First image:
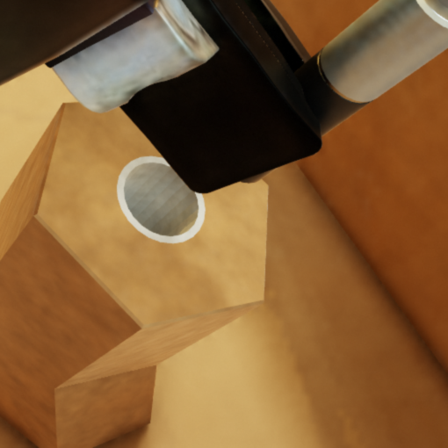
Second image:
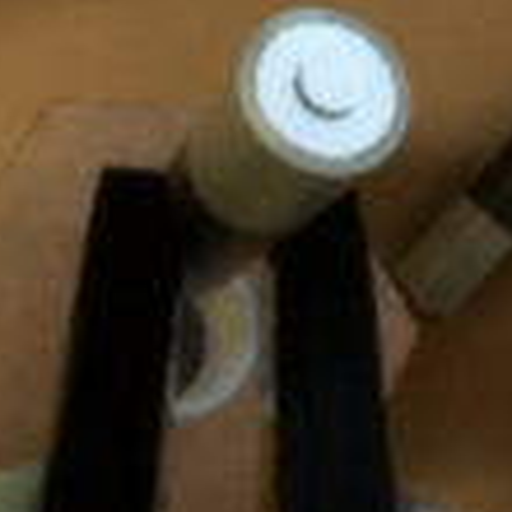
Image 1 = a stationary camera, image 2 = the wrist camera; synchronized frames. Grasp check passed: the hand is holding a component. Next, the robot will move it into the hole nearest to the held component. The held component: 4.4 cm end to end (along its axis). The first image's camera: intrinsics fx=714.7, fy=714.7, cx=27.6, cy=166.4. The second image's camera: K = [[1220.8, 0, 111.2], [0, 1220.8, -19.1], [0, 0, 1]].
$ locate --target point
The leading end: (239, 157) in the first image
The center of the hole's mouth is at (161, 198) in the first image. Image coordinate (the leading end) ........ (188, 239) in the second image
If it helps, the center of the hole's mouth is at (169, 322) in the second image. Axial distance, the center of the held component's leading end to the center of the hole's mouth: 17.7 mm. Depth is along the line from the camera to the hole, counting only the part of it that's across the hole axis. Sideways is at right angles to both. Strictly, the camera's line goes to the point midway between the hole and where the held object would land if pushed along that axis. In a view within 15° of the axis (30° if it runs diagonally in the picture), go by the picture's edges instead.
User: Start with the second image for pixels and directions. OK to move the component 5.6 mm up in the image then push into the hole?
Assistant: No. That move goes the wrong way. Tilt the component's rear end 3° down in the image, pivoting on its leading end. Shift the component 5.6 mm down in the image. Then slide it straight in.
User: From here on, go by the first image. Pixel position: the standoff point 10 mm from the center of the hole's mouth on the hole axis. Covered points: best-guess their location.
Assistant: (187, 172)
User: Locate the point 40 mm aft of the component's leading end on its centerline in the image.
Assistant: (428, 10)
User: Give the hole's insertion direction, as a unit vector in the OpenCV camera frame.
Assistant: [-0.32, 0.49, 0.81]
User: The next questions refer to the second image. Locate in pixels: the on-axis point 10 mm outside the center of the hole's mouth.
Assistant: (186, 312)
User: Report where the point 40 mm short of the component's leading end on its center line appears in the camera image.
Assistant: (314, 104)
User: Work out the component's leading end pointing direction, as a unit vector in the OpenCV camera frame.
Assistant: [-0.14, 0.40, 0.91]
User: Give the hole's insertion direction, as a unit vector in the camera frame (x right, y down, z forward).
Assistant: [-0.11, 0.35, 0.93]
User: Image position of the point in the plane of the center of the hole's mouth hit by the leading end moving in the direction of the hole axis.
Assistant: (159, 265)
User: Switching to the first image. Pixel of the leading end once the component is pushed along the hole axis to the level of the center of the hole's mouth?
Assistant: (188, 203)
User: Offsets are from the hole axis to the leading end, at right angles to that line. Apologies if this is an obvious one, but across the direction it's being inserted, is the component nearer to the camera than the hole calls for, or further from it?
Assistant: further
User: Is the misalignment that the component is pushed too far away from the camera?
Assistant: Yes
